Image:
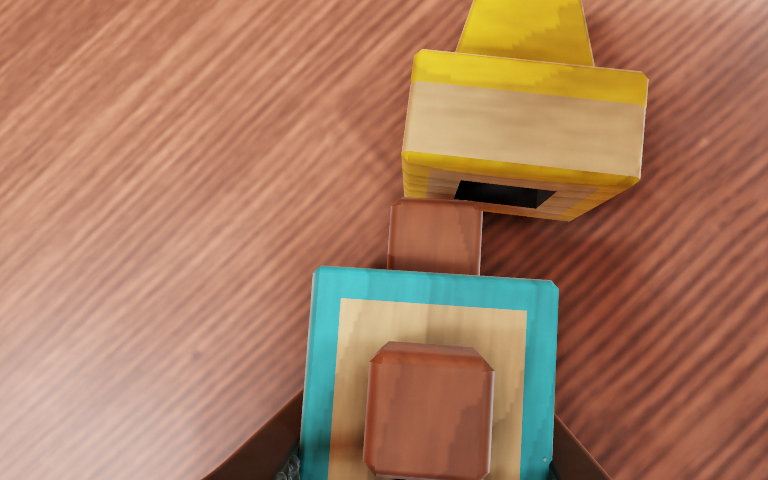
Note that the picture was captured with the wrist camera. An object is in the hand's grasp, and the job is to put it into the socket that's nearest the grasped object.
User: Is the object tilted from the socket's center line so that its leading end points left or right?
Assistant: Left

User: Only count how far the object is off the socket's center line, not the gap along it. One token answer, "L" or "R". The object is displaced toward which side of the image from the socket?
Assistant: L

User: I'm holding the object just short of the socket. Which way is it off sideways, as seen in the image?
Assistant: Left.

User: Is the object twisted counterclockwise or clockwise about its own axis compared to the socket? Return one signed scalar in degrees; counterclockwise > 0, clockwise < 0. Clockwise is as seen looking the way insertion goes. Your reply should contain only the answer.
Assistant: +0.6

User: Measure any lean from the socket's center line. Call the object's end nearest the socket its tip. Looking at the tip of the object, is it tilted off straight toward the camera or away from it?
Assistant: Toward

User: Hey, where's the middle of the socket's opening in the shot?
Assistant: (501, 195)

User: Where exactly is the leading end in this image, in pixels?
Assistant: (436, 204)

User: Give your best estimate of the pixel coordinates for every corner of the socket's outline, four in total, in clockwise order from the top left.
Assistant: (460, 180), (557, 191), (536, 209), (453, 199)

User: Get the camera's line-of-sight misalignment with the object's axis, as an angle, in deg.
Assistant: 80.9°

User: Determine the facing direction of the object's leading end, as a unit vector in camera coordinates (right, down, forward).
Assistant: [0.07, -0.99, 0.09]

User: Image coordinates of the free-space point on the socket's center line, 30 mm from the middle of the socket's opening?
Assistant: (480, 388)

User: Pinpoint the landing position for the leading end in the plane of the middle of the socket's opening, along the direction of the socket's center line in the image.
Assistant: (438, 186)
